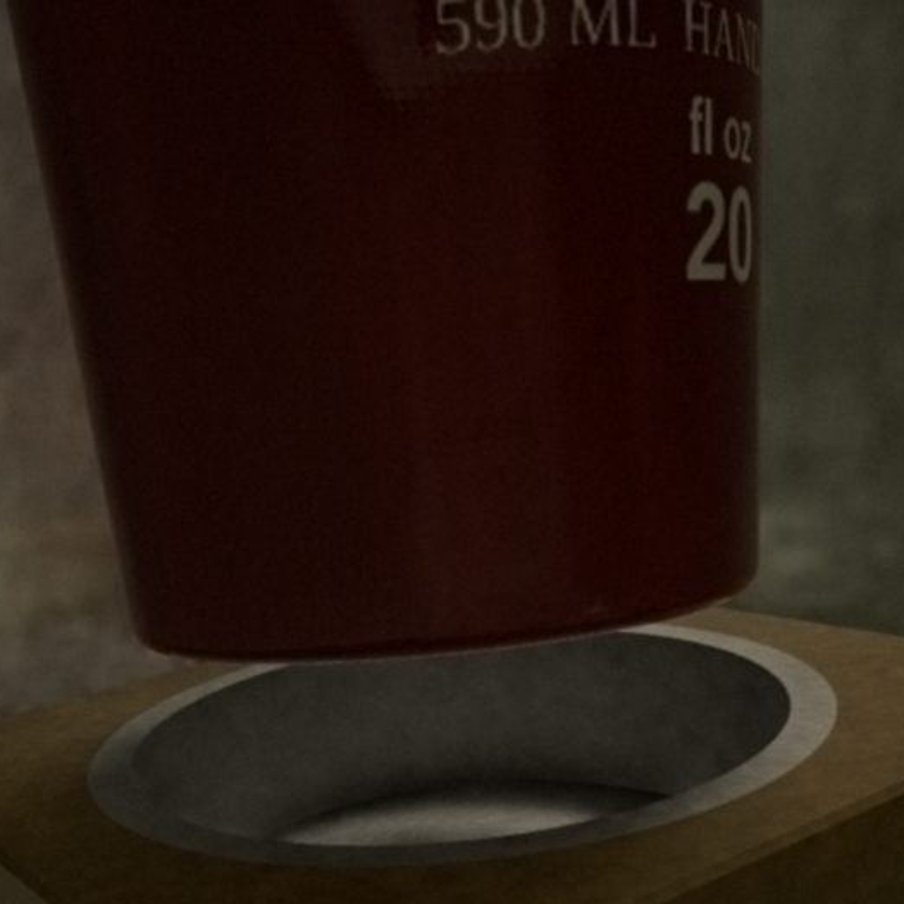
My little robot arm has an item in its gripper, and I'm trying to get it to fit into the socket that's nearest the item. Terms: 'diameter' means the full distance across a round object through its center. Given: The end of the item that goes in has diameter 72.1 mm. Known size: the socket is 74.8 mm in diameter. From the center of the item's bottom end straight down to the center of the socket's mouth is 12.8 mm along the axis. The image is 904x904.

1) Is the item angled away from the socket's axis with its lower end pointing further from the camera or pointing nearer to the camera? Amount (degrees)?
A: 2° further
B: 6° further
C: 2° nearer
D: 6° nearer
D
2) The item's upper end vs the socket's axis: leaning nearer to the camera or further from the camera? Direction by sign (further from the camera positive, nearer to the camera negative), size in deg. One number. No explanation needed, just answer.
6
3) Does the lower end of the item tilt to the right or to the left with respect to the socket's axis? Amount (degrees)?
Left, 1°
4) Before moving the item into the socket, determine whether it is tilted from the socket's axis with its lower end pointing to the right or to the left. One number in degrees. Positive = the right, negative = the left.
-1
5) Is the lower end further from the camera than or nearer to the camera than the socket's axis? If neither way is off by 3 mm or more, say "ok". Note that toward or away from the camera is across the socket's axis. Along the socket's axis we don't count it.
ok
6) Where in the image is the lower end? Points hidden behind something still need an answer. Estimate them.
[440, 608]
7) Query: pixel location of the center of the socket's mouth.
[452, 715]
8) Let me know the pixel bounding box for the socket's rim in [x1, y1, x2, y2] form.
[132, 629, 790, 845]
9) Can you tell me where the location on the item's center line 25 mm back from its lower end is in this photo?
[419, 385]
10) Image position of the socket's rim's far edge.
[443, 635]
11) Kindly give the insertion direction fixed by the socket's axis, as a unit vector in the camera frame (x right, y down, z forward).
[0.12, 0.96, 0.26]
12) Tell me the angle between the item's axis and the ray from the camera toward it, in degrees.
82°
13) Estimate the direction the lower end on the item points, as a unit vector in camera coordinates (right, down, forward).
[0.11, 0.98, 0.16]
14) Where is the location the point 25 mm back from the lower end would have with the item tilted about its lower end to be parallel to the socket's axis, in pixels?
[416, 386]
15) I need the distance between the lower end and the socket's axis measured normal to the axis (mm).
0.2 mm
